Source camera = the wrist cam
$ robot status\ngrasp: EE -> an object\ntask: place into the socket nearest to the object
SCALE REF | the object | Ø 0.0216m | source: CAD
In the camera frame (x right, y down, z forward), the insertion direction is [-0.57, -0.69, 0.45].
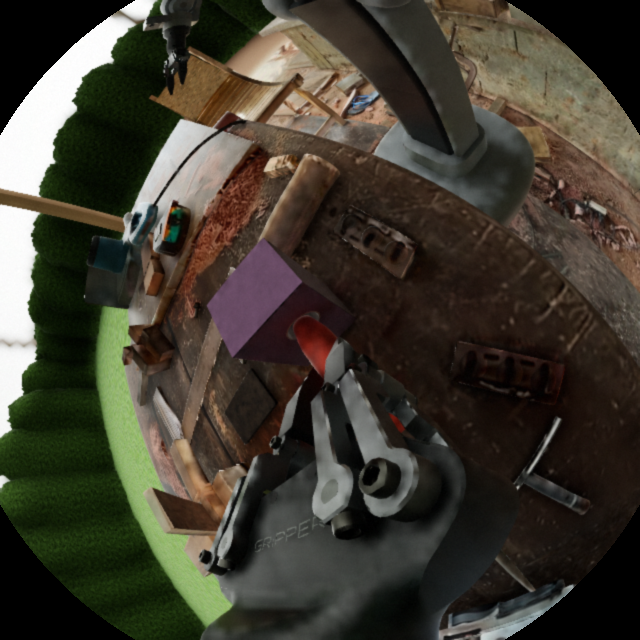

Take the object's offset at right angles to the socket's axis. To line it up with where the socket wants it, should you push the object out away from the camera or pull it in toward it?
Push out
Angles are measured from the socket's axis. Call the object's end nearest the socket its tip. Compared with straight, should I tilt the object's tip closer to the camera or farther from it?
Closer to the camera.
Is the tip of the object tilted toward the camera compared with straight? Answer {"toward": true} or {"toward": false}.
{"toward": false}
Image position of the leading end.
(301, 323)
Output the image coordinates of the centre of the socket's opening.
(303, 325)
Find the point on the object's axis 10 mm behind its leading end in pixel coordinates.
(310, 334)
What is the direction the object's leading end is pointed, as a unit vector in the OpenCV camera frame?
[-0.57, -0.65, 0.50]
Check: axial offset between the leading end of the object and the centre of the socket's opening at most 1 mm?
yes
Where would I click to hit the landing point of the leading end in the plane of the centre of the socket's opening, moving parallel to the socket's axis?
(301, 322)
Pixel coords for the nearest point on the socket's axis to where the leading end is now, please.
(304, 326)
